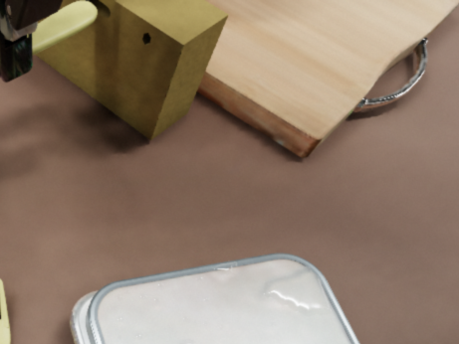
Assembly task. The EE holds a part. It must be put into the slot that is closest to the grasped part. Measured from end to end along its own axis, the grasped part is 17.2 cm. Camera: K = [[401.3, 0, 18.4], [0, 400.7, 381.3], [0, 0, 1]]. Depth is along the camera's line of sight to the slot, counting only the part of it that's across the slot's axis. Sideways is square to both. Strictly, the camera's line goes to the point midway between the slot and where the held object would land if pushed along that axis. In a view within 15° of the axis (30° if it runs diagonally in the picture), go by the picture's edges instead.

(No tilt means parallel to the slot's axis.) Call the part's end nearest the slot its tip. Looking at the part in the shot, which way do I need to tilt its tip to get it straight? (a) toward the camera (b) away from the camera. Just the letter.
b
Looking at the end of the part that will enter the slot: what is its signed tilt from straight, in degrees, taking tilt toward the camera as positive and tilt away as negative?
10.7°
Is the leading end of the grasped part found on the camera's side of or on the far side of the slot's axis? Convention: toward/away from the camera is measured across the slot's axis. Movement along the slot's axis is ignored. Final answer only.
Camera's side
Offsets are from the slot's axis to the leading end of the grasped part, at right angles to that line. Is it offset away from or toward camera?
Toward
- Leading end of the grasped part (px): (94, 6)
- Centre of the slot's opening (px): (97, 6)
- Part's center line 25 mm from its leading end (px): (63, 23)
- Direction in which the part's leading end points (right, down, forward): [0.83, -0.54, 0.09]
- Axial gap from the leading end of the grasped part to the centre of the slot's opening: 4.5 mm
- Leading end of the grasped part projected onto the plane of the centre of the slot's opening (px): (98, 3)
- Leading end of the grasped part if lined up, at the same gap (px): (93, 9)
